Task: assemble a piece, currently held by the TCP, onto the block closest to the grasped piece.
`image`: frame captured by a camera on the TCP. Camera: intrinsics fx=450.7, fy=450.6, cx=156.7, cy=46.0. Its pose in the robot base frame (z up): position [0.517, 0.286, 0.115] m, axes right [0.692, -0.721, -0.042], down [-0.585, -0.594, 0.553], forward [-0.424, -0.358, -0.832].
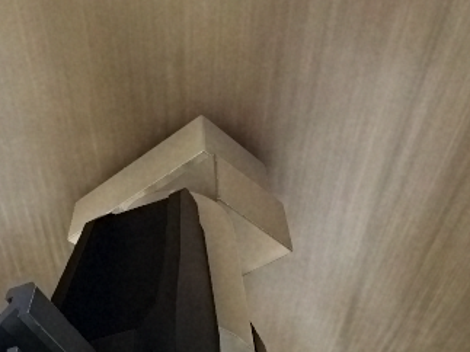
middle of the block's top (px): [174, 271]
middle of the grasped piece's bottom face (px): [176, 232]
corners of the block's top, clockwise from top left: [66, 288], [218, 198], [295, 252], [140, 325]
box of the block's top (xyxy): [66, 198, 295, 325]
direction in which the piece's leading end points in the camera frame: [0.02, -0.45, 0.89]
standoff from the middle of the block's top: 2.7 mm
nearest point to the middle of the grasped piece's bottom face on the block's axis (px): [174, 280]
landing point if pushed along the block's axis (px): [176, 222]
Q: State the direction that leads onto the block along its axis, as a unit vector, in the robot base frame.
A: [0.00, 0.00, -1.00]
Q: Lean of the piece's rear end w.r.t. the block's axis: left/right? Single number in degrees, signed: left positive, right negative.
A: -1
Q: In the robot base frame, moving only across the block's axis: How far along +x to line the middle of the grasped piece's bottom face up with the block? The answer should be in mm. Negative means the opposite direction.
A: -15.8
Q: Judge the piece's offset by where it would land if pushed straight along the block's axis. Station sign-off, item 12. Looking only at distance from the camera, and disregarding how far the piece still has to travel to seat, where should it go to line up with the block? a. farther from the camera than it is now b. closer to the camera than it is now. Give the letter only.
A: a
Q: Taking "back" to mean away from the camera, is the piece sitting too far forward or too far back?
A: too far forward
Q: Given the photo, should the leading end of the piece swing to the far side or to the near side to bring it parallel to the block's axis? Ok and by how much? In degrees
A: near side, 7°
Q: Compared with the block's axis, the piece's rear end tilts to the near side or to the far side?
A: near side
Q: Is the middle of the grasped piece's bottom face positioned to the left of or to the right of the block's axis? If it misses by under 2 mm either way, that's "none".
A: none
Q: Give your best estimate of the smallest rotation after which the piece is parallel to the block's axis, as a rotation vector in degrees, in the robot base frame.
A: [4, -6, 0]
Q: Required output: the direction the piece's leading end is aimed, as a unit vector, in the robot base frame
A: [-0.10, -0.07, -0.99]
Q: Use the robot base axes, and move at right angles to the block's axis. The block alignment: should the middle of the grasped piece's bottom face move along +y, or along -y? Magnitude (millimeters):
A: -y, 15.1 mm
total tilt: 7°
